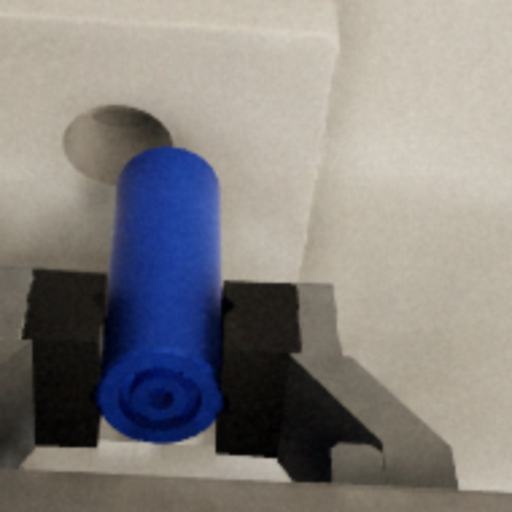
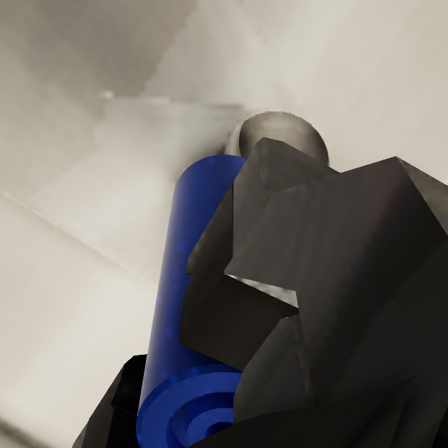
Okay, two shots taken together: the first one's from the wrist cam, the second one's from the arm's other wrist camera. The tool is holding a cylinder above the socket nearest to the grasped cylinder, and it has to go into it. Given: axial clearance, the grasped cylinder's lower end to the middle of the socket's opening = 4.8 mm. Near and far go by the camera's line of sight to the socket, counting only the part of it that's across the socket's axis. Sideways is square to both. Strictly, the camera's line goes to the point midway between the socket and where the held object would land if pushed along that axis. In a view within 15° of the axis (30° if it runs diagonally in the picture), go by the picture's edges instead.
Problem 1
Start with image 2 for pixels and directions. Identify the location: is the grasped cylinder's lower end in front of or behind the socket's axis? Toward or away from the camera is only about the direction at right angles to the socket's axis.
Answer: behind

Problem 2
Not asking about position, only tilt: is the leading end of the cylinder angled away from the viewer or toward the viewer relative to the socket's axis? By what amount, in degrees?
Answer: toward, 0.8°

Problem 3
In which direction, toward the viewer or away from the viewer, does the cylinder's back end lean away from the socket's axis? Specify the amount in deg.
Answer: away, 0.8°

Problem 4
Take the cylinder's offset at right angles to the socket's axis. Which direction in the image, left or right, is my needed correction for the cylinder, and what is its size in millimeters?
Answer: Right, 4 mm

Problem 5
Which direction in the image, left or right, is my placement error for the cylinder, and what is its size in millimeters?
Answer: Left, 4 mm

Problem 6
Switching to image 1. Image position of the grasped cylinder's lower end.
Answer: (168, 190)

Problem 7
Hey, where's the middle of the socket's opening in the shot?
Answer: (118, 147)

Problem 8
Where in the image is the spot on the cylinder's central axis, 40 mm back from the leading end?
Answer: (161, 353)

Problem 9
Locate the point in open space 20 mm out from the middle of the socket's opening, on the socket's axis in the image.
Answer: (110, 243)

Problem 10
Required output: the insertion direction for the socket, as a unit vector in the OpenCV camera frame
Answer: [0.00, -0.78, 0.63]

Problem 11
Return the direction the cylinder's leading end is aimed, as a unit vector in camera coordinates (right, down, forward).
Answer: [-0.01, -0.62, 0.79]

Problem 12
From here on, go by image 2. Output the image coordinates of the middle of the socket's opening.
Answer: (275, 164)

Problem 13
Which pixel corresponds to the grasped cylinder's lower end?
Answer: (224, 201)

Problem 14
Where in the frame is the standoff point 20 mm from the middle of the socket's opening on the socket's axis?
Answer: (256, 205)

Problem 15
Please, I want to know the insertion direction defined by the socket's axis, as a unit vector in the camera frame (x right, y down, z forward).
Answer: [0.18, -0.39, 0.90]

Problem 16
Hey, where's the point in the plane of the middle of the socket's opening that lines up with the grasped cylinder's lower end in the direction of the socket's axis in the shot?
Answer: (229, 192)

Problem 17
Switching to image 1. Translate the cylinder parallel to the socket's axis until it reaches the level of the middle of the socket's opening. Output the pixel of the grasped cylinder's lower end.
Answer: (169, 168)

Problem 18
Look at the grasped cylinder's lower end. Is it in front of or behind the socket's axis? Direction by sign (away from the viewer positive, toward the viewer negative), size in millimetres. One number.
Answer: 4

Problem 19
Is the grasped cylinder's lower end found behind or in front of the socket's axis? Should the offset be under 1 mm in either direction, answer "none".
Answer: behind
